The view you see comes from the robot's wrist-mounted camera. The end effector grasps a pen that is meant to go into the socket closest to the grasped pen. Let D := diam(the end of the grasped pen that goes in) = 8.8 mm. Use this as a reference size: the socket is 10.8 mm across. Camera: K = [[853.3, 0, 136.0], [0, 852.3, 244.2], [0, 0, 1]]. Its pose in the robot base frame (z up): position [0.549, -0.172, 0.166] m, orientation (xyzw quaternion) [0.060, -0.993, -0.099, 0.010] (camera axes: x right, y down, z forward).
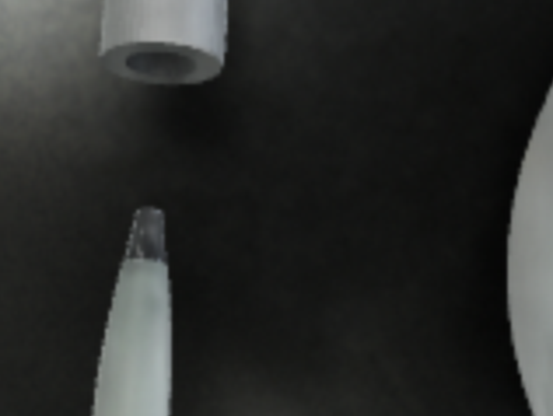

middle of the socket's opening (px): [161, 64]
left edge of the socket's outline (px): [124, 61]
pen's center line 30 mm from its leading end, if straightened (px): [134, 411]
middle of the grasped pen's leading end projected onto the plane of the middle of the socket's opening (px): [160, 77]
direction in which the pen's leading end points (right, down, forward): [0.09, -0.97, 0.24]
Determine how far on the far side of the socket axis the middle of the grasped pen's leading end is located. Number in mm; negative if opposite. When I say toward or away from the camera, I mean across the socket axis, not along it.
6
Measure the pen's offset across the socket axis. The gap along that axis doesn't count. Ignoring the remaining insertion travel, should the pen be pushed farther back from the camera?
No.
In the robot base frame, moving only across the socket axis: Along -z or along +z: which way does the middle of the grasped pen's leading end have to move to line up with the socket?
+z
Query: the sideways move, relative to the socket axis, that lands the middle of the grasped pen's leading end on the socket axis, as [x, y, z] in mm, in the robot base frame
[0.3, -1.9, 5.4]
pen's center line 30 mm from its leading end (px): [131, 411]
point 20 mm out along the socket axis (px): [151, 196]
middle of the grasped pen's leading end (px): [150, 210]
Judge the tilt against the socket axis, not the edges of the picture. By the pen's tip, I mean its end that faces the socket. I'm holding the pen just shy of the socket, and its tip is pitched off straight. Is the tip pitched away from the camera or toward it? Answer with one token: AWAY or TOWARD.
AWAY
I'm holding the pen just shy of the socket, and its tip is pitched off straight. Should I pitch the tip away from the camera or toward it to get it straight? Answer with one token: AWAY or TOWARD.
TOWARD
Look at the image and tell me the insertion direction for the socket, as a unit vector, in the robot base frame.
[0.03, -0.94, -0.33]
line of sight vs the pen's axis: 74°
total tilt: 6°
